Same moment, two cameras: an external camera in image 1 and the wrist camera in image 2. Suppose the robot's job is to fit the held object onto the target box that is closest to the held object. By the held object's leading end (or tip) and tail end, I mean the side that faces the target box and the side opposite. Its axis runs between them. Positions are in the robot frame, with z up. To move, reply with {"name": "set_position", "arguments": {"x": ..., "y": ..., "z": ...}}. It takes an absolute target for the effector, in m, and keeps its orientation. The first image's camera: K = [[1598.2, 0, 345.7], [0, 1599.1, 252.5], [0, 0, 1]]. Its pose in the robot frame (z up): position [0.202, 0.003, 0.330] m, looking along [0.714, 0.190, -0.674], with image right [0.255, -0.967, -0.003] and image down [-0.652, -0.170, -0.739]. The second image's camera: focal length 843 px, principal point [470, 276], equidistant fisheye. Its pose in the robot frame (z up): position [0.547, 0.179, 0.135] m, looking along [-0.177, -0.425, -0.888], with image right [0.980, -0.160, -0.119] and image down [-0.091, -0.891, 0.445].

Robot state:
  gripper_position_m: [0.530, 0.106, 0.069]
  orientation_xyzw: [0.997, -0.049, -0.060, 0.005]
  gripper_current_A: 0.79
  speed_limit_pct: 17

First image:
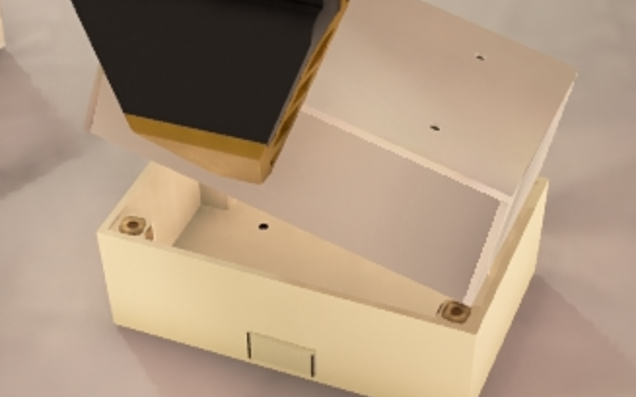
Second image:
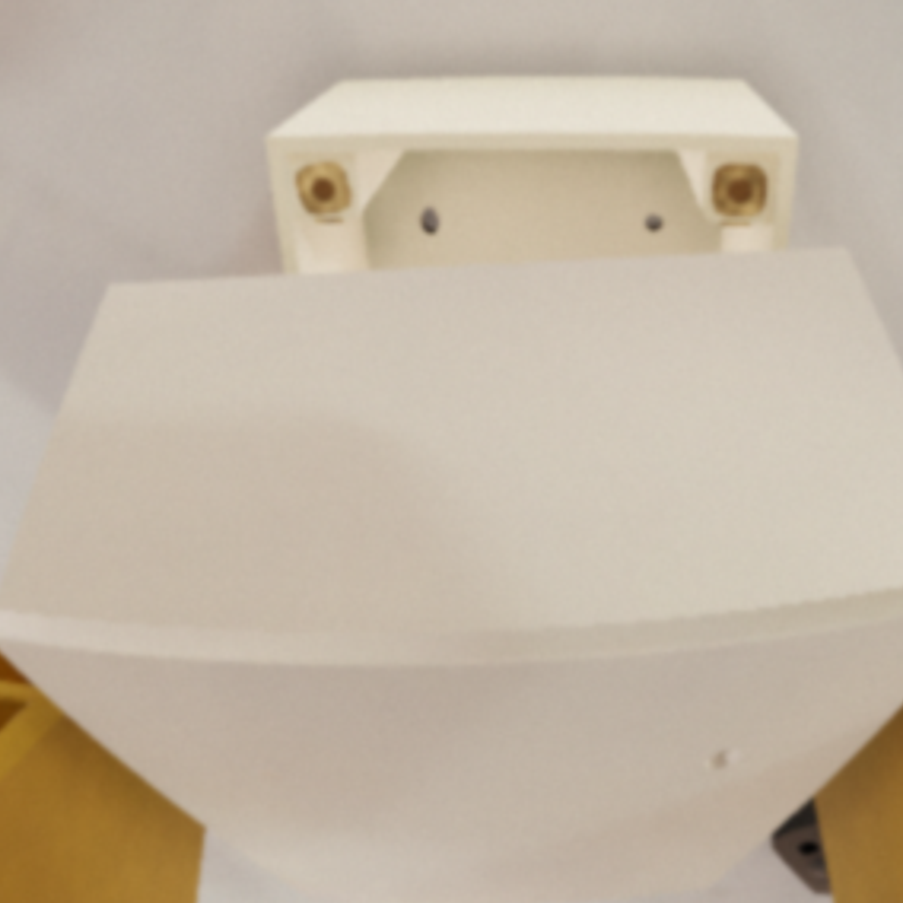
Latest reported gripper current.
0.79 A

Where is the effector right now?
[0.530, 0.106, 0.069]

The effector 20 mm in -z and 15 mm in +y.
{"name": "set_position", "arguments": {"x": 0.530, "y": 0.121, "z": 0.049}}

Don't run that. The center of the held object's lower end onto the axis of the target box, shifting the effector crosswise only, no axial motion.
{"name": "set_position", "arguments": {"x": 0.533, "y": 0.106, "z": 0.069}}
